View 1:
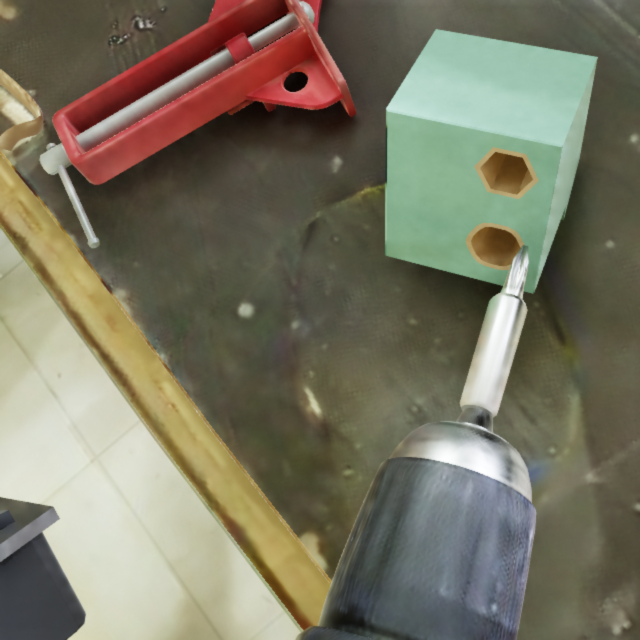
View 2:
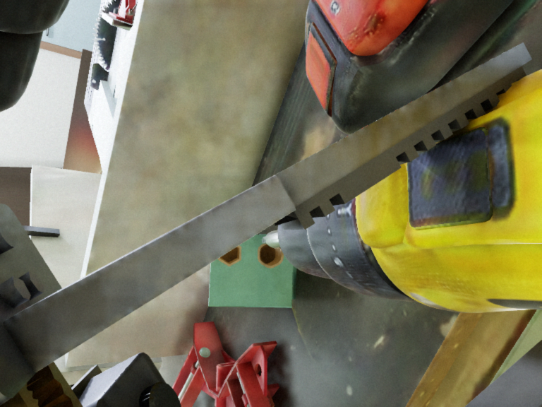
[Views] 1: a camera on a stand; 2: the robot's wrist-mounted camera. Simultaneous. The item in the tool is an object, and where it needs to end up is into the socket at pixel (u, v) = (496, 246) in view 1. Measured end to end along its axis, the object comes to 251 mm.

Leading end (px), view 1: (525, 245)
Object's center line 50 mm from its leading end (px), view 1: (478, 413)
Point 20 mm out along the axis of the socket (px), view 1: (475, 296)
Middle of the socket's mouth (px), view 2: (270, 254)
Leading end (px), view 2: (262, 240)
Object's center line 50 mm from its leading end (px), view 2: (294, 235)
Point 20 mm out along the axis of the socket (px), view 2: (274, 255)
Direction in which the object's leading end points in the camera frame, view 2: [-0.35, 0.14, 0.93]
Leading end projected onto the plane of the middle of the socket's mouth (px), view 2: (262, 240)
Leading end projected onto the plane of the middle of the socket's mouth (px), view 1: (528, 239)

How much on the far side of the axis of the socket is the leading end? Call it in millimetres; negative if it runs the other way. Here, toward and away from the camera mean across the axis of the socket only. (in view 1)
-6.8

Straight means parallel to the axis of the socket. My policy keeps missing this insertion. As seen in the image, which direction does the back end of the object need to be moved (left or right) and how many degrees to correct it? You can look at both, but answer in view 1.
Left, 5 degrees

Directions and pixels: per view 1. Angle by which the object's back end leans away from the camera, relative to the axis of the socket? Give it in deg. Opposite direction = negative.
+13

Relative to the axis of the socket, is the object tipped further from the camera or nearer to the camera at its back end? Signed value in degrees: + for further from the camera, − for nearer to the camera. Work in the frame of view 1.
+13
